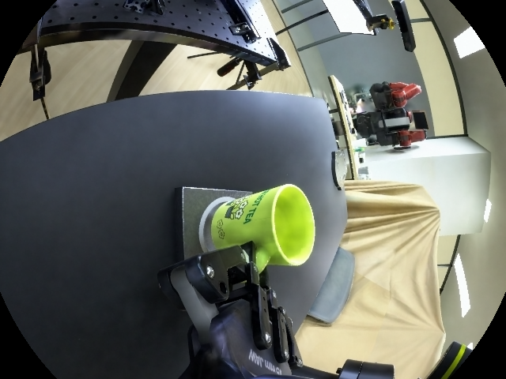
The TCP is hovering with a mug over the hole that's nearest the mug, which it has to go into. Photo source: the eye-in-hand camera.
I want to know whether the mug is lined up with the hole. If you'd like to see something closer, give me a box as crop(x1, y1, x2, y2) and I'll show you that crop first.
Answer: crop(140, 140, 310, 310)
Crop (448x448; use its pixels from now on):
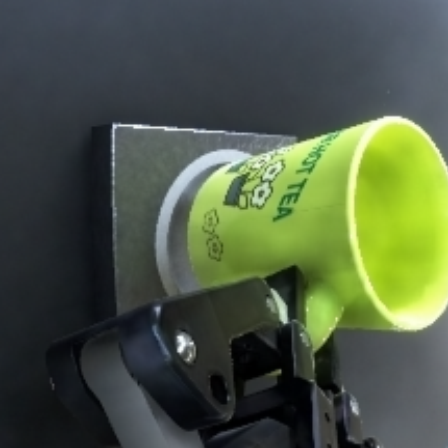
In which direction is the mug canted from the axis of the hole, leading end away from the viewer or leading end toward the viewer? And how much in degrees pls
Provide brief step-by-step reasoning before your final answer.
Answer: Leading end at (253,240)
50 mm back along its center line: (327,232)
If it were straight, that would be at (332,249)
The difference has a component of 4.9 px toward the viewer
At about 1.3 px/mm, that's 4.9 / 1.3 = 3.8 mm
Its tail end leans asin(3.8 / 50) = 4° that way, so its leading end points away from the viewer
So: away, 4°
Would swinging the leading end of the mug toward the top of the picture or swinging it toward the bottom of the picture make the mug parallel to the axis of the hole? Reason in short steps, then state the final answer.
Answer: Leading end at (253,240)
50 mm back along its center line: (327,232)
If it were straight, that would be at (332,249)
The difference has a component of 16.3 px toward the top of the picture
At about 2.2 px/mm, that's 16.3 / 2.2 = 7.4 mm
Its tail end leans asin(7.4 / 50) = 9° that way, so its leading end points toward the bottom of the picture
So: up
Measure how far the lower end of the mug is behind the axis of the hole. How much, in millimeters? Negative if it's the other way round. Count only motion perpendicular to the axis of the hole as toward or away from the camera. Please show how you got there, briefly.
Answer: Leading end at (253,240), hole at (230,239)
Gap along the axis ≈ 18.1 mm
Pushed straight in, it lands at (229,237)
Its miss has a component of 1.5 px toward the viewer
Scale that way ≈ 1.35 px/mm
Offset = 1.5 / 1.35 = 1.1 mm
So: -1.1
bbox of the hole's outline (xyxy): [167, 162, 282, 314]
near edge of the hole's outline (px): (168,230)
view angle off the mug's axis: 42°
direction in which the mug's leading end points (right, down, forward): [-0.73, 0.22, 0.65]
